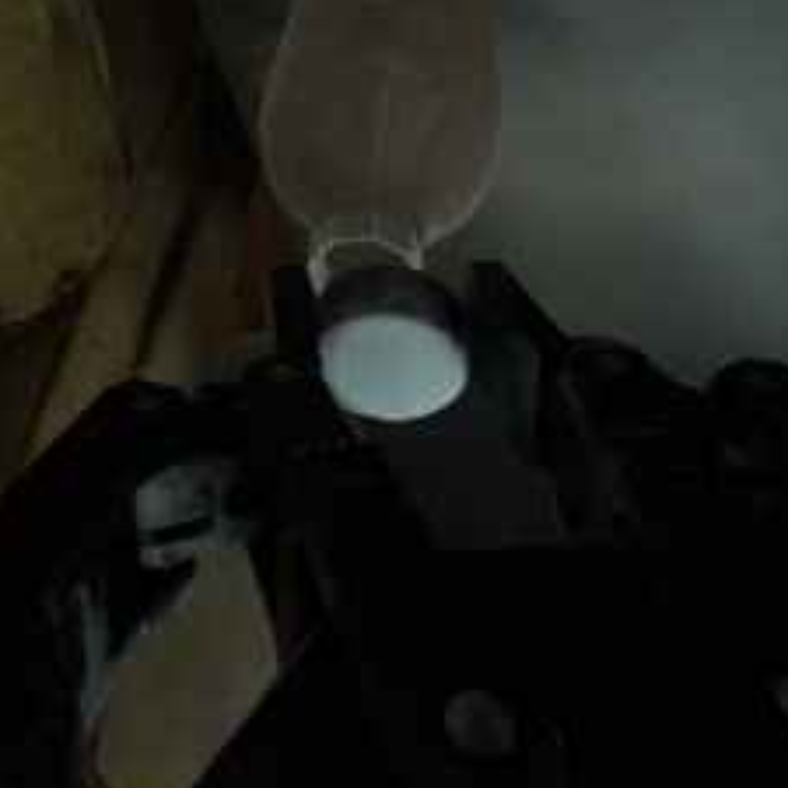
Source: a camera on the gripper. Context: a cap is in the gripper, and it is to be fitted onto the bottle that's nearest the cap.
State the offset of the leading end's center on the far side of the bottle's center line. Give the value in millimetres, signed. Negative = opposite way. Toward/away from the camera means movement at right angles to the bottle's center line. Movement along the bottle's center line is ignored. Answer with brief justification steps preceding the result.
Leading end at (388, 319), bottle at (364, 277)
Gap along the axis ≈ 11.6 mm
Pushed straight on, it lands at (390, 278)
Its miss has a component of 2.0 px to the near side
Scale that way ≈ 3.41 px/mm
Offset = 2.0 / 3.41 = 0.6 mm
Answer: -0.6
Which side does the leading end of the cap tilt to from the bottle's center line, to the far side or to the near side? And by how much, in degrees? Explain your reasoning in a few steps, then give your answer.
If it were straight, the cap would be seen about 47° from end-on
It's seen about 45° from end-on
Its back end leans 47 - 45 = 2° to the near side, so its leading end points to the far side
Answer: 2° to the far side
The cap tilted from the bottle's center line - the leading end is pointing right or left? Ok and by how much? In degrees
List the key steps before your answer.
Leading end at (388, 319)
10 mm back along its center line: (386, 357)
If it were straight, that would be at (386, 359)
The difference has a component of 0.1 px right
At about 5.35 px/mm, that's 0.1 / 5.35 = 0.0 mm
Its back end leans asin(0.0 / 10) = 0° that way
Answer: 0°
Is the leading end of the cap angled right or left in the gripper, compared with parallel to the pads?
Right
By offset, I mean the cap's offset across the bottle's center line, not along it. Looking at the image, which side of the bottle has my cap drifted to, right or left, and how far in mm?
Right, 5.4 mm
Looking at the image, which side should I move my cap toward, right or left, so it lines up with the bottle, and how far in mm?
Left, 5.4 mm
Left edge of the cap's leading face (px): (313, 312)
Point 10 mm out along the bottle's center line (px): (361, 312)
